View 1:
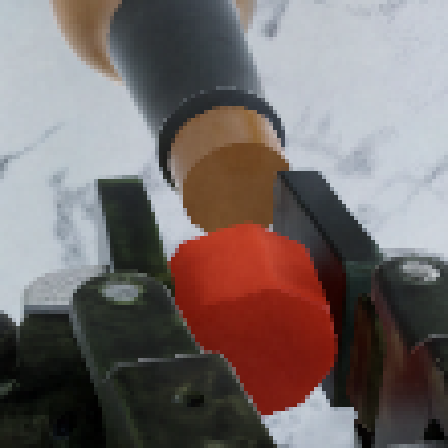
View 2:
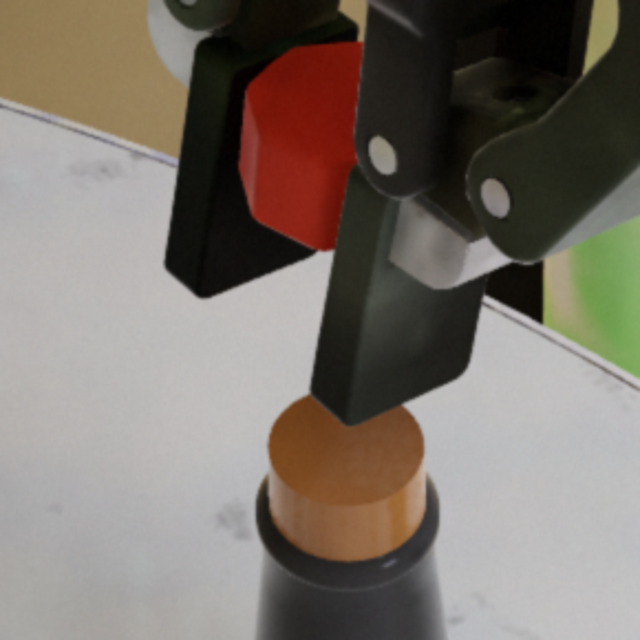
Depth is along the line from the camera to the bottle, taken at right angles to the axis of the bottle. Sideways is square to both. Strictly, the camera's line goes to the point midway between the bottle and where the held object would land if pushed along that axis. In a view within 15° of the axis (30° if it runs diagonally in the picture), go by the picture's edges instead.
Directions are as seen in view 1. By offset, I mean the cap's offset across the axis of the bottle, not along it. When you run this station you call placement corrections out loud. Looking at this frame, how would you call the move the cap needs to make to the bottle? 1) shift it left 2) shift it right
2
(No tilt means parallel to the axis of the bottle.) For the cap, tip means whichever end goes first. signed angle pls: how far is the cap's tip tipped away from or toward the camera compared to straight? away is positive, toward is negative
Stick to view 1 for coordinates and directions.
+4.0°
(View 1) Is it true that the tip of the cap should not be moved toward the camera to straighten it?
No
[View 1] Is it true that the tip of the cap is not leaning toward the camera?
Yes
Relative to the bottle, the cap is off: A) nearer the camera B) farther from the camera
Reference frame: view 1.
A
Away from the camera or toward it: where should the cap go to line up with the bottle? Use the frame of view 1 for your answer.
Away from it
